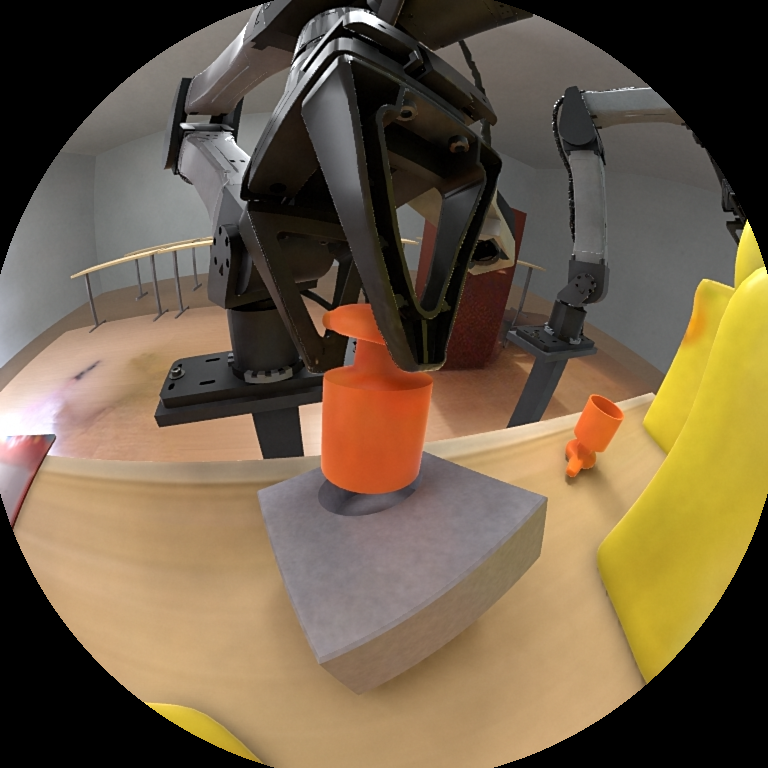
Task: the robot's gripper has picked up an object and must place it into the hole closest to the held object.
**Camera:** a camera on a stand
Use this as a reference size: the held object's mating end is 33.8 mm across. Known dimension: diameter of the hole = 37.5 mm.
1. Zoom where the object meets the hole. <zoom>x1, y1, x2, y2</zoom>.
<zoom>210, 260, 530, 580</zoom>
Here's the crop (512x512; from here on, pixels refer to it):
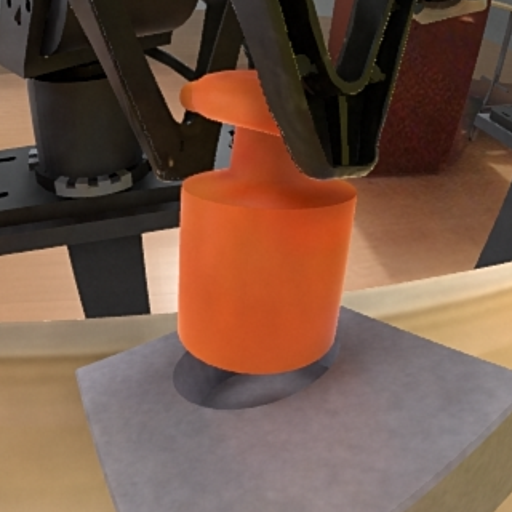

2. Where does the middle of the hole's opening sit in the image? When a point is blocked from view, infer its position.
(254, 355)

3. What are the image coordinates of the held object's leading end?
(256, 326)

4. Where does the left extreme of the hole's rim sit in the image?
(172, 375)

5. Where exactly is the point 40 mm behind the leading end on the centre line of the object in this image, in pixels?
(263, 134)

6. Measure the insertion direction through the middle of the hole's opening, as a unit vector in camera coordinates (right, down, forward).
[0.22, 0.96, 0.19]

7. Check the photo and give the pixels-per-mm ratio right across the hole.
4.6

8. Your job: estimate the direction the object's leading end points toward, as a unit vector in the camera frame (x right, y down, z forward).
[-0.05, 0.97, 0.26]

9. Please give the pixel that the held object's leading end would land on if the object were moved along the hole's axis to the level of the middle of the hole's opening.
(264, 354)

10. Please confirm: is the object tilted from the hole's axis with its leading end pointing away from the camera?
yes

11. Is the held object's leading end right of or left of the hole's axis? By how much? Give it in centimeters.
right, 0.2 cm

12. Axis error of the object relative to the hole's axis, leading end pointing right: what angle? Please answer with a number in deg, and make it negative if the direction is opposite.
-14.3
